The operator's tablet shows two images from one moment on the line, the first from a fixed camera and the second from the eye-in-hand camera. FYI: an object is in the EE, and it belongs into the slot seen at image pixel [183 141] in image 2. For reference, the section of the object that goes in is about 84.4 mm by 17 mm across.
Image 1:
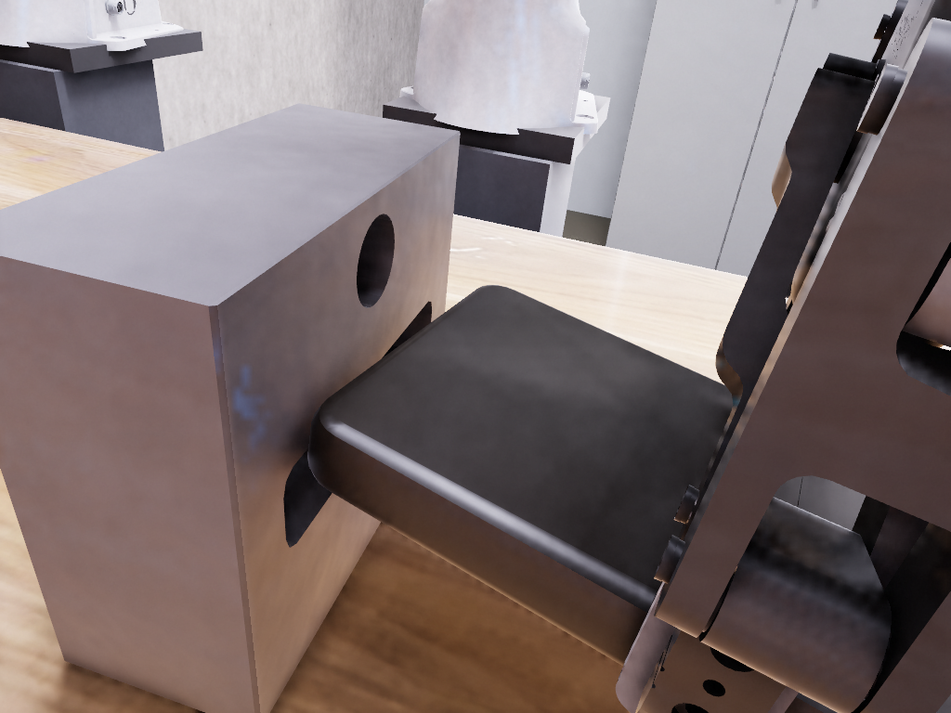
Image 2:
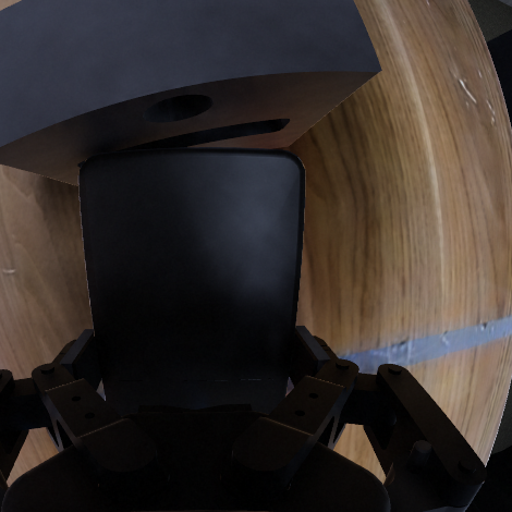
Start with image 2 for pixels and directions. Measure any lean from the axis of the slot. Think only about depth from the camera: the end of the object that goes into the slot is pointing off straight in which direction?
Toward the camera
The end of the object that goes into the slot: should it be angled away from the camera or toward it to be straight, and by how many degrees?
Away from the camera, 7.3°
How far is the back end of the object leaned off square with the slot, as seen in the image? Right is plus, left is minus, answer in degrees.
-11.5°
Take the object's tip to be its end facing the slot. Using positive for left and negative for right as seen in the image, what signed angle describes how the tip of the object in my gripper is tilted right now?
-11.5°
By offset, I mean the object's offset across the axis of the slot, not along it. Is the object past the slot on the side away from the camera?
No
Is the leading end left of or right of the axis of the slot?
right
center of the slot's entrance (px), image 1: (372, 403)
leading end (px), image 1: (405, 357)
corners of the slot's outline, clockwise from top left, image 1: (433, 295), (428, 356), (287, 557), (282, 479)
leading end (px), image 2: (191, 148)
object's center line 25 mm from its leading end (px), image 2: (192, 214)
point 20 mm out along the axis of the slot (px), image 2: (194, 186)
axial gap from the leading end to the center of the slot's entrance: 7.4 mm
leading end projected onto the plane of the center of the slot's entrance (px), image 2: (187, 130)
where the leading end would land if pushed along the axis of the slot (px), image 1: (377, 350)
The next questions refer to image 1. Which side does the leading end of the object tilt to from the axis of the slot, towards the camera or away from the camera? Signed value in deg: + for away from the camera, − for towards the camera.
5.0
